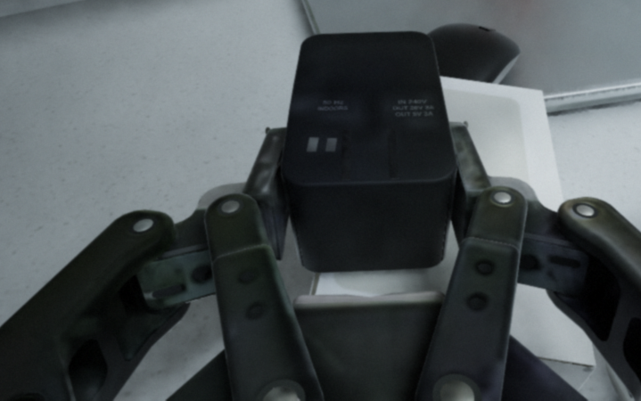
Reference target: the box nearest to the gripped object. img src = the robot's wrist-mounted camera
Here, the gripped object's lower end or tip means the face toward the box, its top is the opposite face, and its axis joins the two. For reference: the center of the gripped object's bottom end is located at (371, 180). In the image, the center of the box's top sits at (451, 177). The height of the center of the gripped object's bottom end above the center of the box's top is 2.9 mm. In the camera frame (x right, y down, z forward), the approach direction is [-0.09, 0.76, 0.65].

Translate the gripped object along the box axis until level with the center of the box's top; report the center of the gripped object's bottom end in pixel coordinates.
(371, 186)
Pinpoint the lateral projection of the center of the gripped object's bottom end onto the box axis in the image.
(453, 171)
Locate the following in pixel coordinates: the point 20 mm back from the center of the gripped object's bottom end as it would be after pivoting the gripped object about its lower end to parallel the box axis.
(374, 141)
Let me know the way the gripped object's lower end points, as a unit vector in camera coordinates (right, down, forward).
[0.00, 0.76, 0.65]
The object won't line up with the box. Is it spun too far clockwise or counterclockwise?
It's spun 9° too far counterclockwise.
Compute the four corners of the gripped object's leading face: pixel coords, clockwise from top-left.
(313, 115), (426, 112), (450, 269), (294, 275)
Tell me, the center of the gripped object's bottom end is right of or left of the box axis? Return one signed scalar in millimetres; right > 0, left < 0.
-29
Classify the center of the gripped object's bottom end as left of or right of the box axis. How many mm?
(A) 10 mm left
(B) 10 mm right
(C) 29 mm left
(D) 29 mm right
C
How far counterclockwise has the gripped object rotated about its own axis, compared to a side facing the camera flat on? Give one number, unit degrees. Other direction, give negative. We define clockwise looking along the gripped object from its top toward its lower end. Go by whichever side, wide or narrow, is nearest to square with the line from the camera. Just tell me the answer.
-1
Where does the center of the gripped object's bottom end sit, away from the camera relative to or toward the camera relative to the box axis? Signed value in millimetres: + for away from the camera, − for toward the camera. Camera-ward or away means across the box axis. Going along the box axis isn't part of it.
-11
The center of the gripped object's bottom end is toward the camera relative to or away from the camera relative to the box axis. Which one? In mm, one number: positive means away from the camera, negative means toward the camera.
-11
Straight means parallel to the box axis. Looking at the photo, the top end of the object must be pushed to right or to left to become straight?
right
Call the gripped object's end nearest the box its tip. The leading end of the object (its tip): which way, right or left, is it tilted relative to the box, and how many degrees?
Right, 5°
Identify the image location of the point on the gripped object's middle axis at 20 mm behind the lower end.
(369, 140)
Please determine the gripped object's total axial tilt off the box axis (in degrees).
5
